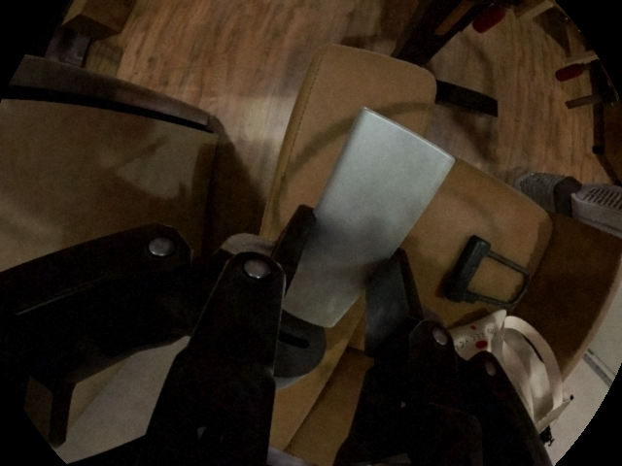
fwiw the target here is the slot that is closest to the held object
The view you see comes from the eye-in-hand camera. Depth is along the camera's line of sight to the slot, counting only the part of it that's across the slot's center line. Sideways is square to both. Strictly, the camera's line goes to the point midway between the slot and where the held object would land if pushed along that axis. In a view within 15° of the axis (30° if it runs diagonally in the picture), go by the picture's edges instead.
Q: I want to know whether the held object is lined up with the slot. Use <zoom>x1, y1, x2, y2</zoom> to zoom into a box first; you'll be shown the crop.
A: <zoom>150, 40, 520, 410</zoom>
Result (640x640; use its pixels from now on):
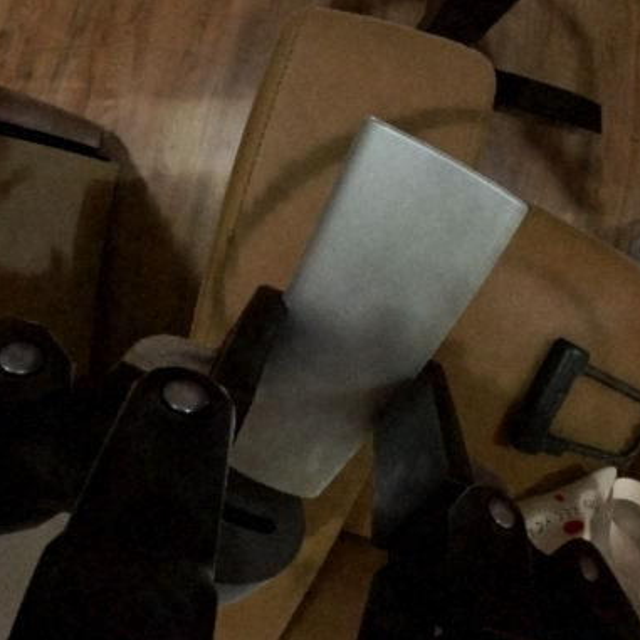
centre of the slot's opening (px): (232, 507)
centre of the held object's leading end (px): (267, 471)
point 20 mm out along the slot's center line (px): (252, 479)
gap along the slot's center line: 25.2 mm
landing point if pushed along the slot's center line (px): (240, 508)

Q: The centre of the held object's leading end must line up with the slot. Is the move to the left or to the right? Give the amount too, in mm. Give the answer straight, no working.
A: left, 2.2 mm

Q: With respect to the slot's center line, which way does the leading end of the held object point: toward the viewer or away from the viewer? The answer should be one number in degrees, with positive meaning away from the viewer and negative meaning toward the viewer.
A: -1

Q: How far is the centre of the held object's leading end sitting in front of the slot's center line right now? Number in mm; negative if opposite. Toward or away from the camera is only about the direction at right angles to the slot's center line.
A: -1.7

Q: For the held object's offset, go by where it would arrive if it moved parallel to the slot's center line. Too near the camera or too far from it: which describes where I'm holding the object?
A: Too far from it.
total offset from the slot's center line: 2.7 mm
